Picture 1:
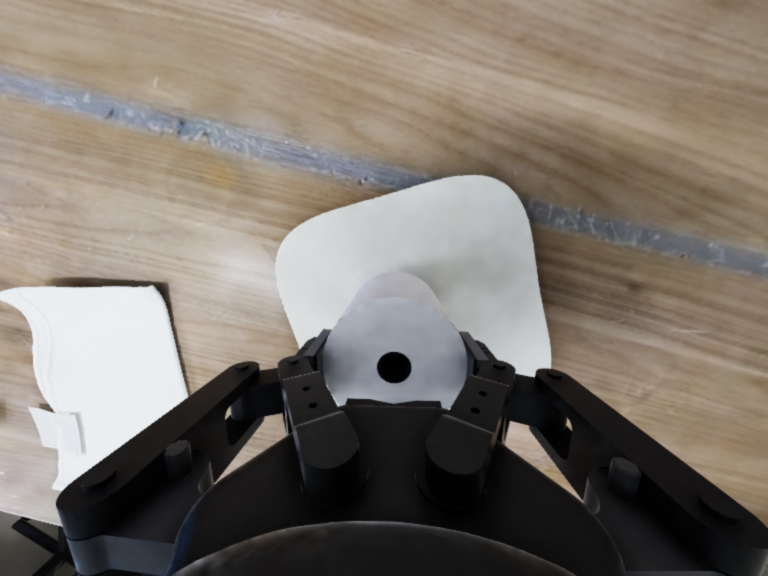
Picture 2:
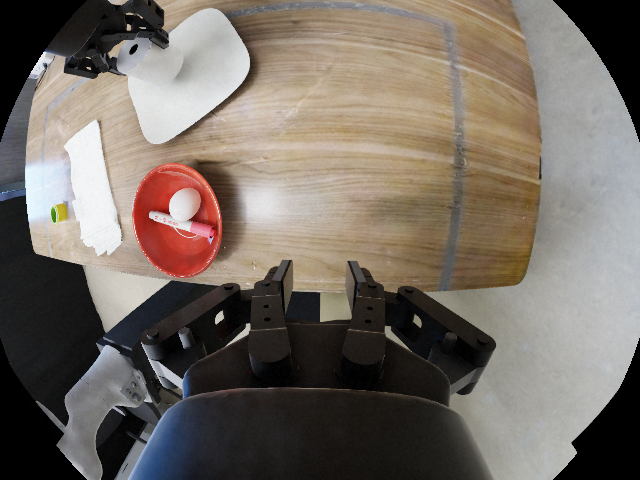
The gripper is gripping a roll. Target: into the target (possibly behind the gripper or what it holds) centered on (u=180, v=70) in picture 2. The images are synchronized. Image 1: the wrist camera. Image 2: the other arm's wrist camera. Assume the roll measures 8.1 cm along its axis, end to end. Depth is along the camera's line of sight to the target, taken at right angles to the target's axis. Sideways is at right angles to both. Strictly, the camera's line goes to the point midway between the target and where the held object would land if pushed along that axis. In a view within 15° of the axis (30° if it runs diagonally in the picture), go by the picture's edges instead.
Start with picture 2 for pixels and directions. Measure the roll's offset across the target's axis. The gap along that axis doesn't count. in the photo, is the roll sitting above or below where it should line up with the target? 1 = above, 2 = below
2
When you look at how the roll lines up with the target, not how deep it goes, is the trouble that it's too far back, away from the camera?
Yes
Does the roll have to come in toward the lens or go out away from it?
in
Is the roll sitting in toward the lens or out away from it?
out
